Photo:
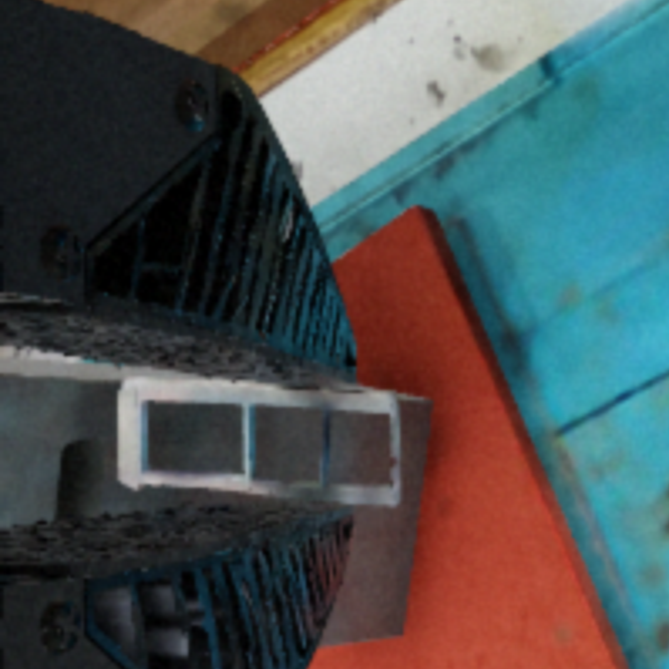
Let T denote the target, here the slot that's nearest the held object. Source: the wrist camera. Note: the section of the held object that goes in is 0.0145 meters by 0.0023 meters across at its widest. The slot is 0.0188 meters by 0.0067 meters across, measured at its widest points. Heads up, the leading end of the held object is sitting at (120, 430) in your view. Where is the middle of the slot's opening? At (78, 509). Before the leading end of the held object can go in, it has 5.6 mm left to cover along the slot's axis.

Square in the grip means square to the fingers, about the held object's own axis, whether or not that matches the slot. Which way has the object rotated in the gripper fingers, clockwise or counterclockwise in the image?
Counterclockwise
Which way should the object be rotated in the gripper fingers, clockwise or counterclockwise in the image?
Clockwise
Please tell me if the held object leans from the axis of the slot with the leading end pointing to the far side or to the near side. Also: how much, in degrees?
19° to the near side
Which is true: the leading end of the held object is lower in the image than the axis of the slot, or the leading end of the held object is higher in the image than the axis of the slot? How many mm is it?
11.2 mm higher
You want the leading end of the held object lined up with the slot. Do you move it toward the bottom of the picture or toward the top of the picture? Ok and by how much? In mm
11.2 mm down
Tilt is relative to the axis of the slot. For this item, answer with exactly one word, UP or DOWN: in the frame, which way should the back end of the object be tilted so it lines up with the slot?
DOWN
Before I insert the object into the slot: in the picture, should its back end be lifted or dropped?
Dropped
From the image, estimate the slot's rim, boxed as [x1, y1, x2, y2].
[49, 438, 107, 581]
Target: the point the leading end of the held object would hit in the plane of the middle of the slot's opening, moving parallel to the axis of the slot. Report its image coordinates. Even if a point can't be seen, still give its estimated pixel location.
(90, 423)
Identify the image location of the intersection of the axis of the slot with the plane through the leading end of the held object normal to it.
(108, 517)
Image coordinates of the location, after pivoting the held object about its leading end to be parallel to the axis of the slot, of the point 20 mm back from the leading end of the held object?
(236, 457)
